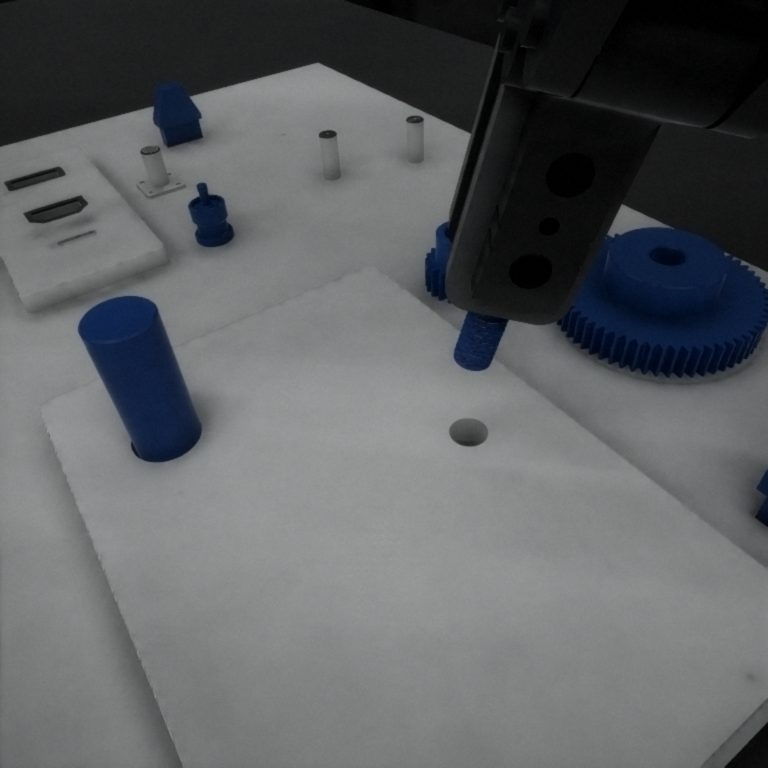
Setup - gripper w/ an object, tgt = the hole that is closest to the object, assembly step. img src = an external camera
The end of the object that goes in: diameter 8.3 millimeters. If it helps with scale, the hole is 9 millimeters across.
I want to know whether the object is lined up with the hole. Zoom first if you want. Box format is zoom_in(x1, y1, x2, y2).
zoom_in(360, 270, 580, 490)
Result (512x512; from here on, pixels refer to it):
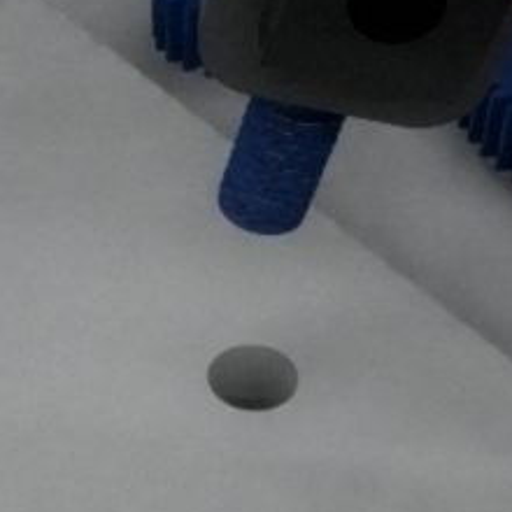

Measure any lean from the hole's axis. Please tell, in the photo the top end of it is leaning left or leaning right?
right

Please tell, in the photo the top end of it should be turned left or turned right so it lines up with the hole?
left
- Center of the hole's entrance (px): (253, 375)
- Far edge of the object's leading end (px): (262, 176)
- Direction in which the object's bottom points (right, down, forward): [-0.16, 0.71, 0.69]
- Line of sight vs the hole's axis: 42 degrees
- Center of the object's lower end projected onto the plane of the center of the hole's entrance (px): (251, 375)
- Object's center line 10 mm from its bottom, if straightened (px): (265, 118)
